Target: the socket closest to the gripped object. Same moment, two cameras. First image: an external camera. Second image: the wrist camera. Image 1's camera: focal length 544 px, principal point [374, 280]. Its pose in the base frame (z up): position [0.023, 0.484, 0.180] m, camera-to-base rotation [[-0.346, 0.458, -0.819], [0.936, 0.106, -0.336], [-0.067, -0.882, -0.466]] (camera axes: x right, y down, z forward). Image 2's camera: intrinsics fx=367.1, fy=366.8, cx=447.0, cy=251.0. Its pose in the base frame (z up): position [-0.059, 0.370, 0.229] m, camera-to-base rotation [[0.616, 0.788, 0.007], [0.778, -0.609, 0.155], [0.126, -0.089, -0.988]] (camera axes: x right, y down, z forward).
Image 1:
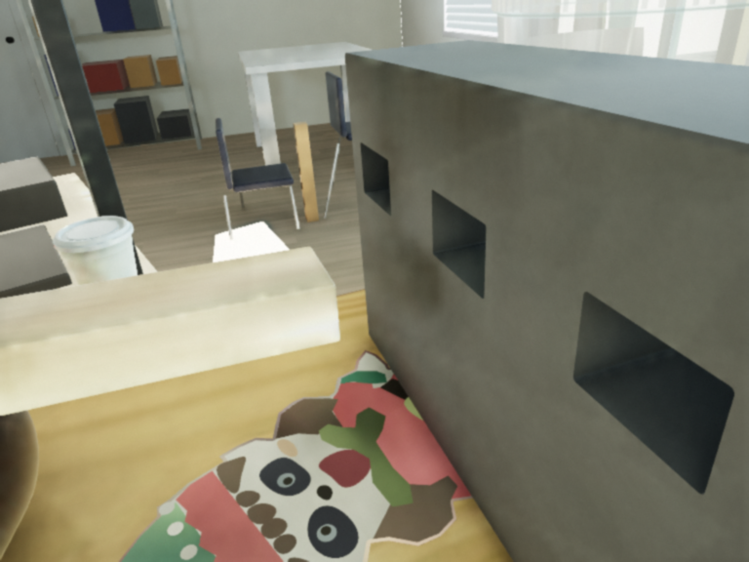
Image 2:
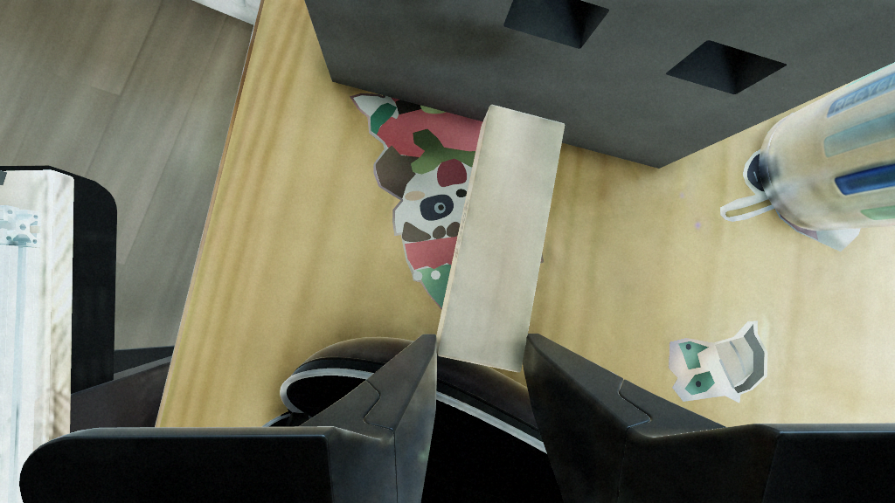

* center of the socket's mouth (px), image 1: [456, 241]
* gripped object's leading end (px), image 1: [325, 290]
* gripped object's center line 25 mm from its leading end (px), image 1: [215, 312]
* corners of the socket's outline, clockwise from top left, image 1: [431, 189], [486, 225], [484, 300], [432, 254]
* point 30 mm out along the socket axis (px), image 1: [336, 266]
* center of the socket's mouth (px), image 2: [553, 18]
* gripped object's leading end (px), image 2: [521, 124]
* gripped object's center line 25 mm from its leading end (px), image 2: [506, 198]
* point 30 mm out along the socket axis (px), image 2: [535, 107]
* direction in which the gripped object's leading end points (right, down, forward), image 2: [0.21, -0.97, 0.14]
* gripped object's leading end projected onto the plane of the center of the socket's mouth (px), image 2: [539, 31]
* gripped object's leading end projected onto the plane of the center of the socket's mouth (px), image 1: [452, 262]

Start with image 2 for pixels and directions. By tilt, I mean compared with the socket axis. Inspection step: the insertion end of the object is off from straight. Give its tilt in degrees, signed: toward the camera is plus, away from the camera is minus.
-2°

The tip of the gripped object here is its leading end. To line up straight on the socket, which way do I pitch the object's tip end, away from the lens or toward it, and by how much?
Toward the lens, 2°

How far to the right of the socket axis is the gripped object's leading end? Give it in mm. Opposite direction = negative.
-3

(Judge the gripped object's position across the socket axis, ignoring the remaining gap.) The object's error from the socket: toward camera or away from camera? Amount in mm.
Away from camera, 6 mm.

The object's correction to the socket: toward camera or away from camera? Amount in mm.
Toward camera, 6 mm.

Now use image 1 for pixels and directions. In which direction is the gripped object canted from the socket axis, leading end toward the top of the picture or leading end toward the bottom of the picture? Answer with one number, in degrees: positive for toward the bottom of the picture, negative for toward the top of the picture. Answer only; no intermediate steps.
2
